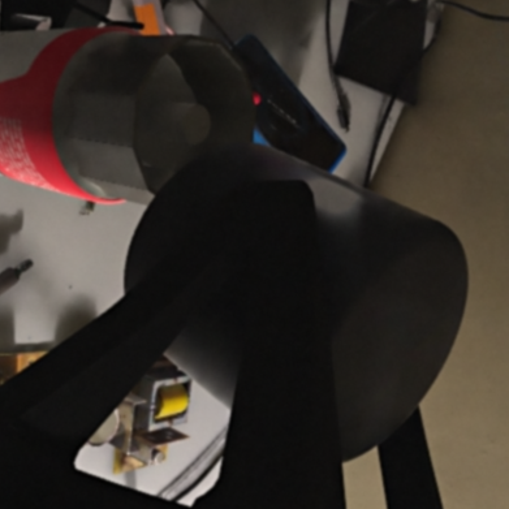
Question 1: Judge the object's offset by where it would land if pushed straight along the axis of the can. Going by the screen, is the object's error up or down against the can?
The error is down on the screen.
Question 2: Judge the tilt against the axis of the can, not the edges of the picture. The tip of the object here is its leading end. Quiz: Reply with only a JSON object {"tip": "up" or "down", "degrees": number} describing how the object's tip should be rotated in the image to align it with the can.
{"tip": "down", "degrees": 13}
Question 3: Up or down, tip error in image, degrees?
Up 13°
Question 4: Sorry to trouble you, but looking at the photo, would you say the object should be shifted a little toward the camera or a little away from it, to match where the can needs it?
away
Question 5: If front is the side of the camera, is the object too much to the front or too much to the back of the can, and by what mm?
Too much to the front, 8.2 mm.
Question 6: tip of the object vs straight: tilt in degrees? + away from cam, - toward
+7°
